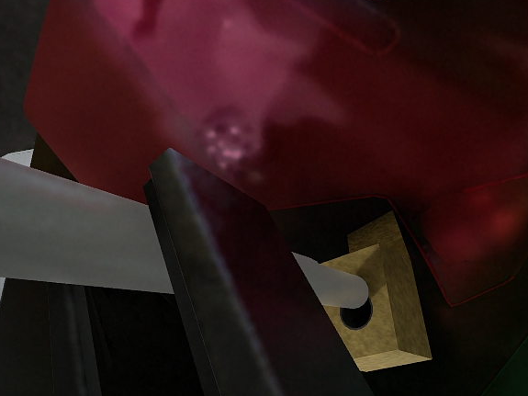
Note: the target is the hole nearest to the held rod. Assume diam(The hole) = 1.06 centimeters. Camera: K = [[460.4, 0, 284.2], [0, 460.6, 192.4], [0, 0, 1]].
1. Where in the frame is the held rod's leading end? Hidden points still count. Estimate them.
[353, 292]
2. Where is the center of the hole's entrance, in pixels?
[355, 310]
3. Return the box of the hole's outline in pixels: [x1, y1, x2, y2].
[341, 293, 371, 328]
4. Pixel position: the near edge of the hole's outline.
[370, 316]
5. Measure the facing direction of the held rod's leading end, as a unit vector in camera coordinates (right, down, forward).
[0.45, 0.25, 0.86]
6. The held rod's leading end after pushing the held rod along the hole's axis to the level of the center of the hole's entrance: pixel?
[355, 292]
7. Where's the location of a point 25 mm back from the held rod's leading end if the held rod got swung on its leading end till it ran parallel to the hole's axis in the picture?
[304, 272]
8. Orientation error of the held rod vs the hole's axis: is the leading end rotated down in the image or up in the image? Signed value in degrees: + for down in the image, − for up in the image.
-4
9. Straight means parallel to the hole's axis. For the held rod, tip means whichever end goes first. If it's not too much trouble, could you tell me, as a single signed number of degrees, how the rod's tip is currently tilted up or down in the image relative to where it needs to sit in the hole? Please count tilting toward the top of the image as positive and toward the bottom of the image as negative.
+4°
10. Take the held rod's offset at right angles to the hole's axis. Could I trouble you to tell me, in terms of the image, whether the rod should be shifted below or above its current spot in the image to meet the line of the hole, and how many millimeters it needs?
Below, 5.0 mm
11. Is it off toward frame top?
Yes
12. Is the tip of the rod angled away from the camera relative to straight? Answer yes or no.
yes
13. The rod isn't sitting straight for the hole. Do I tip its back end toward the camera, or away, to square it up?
Away
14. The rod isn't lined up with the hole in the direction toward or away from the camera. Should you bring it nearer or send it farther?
Nearer
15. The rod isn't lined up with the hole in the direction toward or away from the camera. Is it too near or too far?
Too far
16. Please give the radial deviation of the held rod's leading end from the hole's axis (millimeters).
5.3
